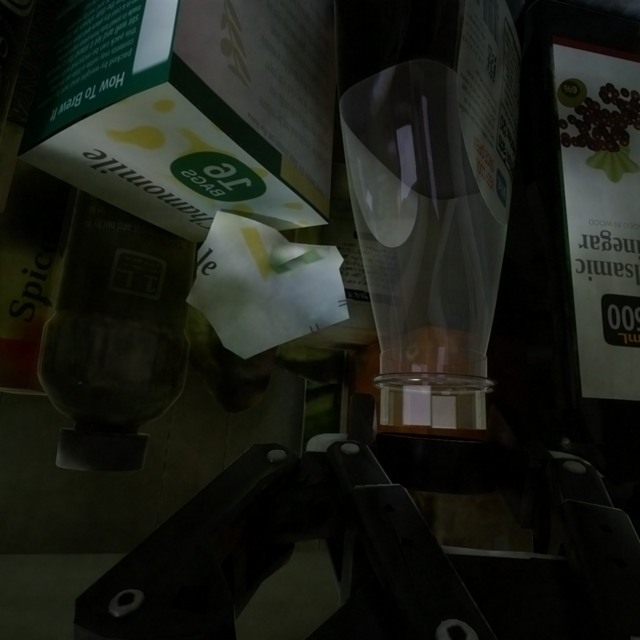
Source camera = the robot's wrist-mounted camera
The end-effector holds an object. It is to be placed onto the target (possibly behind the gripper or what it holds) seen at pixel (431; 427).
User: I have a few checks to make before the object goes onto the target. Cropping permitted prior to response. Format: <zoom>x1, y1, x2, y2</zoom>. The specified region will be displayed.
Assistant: <zoom>340, 390, 520, 570</zoom>
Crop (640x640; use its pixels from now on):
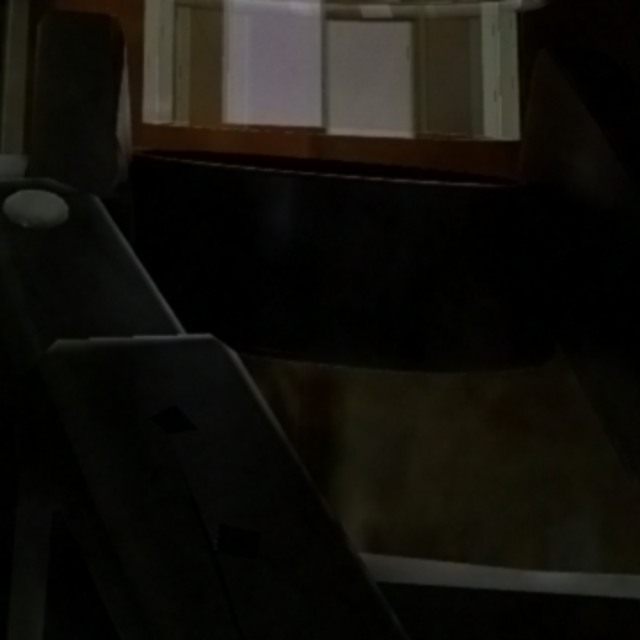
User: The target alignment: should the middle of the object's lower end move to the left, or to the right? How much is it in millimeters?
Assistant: 0.3 mm left
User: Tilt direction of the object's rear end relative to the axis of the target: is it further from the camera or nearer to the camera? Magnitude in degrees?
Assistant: 3° further
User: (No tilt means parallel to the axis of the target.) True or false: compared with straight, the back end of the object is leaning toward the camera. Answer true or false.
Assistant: false
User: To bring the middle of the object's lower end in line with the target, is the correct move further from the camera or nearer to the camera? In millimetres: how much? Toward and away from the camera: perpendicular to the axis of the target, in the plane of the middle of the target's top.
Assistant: Unclear from this view: somewhere between 7.0 mm nearer and 20.0 mm further. I'd look again from closer, or from another side.
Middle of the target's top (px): (325, 133)
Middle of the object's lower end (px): (328, 163)
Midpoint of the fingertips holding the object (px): (312, 121)
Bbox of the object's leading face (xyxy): [121, 147, 548, 182]
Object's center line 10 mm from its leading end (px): (326, 275)
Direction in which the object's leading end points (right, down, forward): [0.06, -0.98, 0.18]
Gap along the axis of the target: 2.6 mm
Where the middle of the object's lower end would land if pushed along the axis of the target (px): (328, 134)
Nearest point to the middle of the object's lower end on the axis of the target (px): (325, 162)
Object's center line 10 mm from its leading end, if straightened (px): (327, 275)
